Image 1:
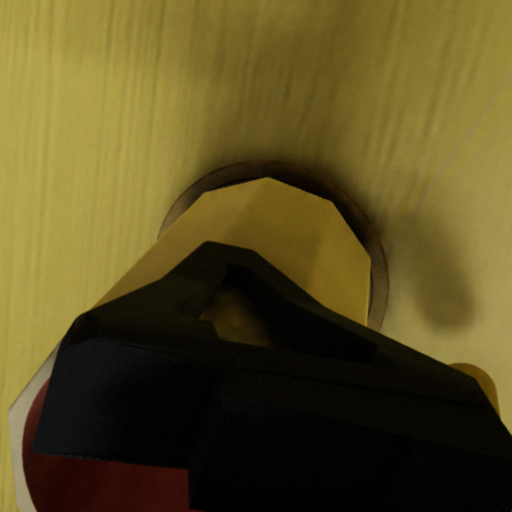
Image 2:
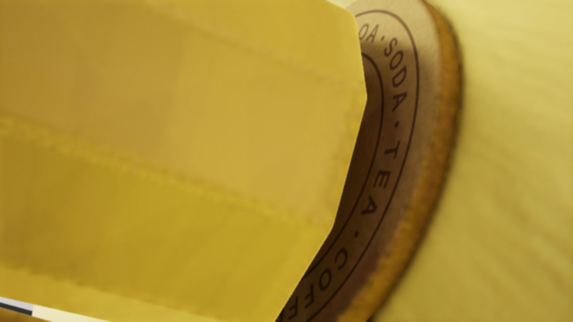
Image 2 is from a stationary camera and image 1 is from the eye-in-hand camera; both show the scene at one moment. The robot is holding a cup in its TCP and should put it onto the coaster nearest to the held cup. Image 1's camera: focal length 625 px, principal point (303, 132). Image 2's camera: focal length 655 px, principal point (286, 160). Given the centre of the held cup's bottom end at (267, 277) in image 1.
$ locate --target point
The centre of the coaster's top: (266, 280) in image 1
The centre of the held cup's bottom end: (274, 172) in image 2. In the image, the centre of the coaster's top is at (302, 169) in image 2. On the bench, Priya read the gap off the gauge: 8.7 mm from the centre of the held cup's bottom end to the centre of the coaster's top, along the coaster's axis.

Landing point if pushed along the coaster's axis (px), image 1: (273, 267)
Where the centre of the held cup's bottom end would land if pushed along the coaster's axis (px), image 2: (306, 186)
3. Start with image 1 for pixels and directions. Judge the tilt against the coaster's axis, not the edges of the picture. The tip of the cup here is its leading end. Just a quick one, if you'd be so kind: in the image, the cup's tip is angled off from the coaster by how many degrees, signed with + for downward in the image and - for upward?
-2°
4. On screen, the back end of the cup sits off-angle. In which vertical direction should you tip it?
Up
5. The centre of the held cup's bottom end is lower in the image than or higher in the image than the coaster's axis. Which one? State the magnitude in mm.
Higher, 5.8 mm
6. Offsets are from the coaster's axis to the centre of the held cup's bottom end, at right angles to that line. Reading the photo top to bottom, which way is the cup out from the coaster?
Toward the top
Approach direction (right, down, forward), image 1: [0.21, -0.20, 0.96]
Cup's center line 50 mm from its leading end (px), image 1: (234, 350)
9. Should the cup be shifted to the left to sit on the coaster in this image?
Yes
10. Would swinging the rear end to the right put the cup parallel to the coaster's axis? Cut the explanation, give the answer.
No
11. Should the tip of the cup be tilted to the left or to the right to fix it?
The tip should be tilted to the right.
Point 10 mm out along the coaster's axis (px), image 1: (259, 291)
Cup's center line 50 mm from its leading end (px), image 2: (59, 97)
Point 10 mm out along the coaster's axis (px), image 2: (267, 154)
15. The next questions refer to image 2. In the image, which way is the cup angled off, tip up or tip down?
Tip up
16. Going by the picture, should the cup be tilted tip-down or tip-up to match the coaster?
tip-down
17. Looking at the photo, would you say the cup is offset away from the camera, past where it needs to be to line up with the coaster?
No
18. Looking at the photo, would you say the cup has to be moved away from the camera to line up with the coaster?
Yes
